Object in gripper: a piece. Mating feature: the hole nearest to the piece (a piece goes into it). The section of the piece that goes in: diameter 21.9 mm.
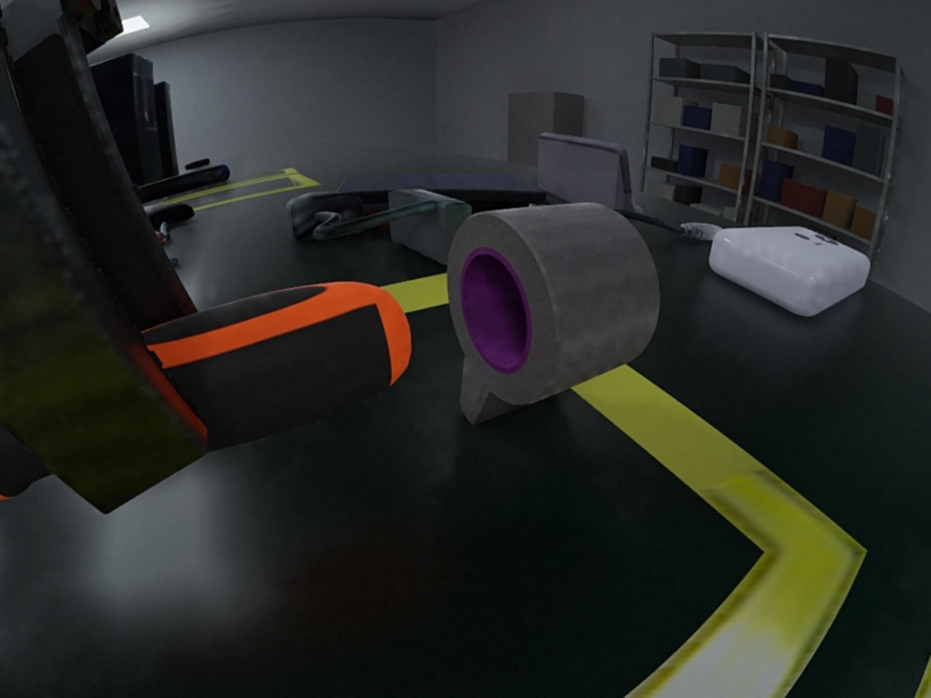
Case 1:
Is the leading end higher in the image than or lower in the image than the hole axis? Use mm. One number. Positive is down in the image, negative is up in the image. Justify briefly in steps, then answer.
Leading end at (409,325), hole at (491,311)
Gap along the axis ≈ 17.5 mm
Pushed straight in, it lands at (492,304)
Its miss has a component of 6.5 px up in the image
Scale that way ≈ 5.13 px/mm
Offset = 6.5 / 5.13 = 1.3 mm
Final answer: -1.3

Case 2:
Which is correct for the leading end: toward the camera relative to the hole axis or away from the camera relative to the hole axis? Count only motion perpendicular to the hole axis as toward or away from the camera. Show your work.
Leading end at (409,325), hole at (491,311)
Gap along the axis ≈ 17.5 mm
Pushed straight in, it lands at (492,304)
Its miss has a component of 2.9 px toward the camera
Scale that way ≈ 2.57 px/mm
Offset = 2.9 / 2.57 = 1.1 mm
Final answer: Toward

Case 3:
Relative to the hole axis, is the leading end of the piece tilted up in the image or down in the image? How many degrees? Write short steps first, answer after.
Leading end at (409,325)
30 mm back along its center line: (241,371)
If it were straight, that would be at (240,372)
The difference has a component of 0.2 px up in the image
At about 6.23 px/mm, that's 0.2 / 6.23 = 0.0 mm
Its rear end leans asin(0.0 / 30) = 0° that way
Final answer: 0 degrees

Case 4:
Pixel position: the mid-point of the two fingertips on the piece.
(149,396)

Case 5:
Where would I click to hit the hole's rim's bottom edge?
(505,367)

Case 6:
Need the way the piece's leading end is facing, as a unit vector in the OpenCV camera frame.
[0.87, -0.26, 0.42]

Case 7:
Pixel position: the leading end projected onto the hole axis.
(409,333)
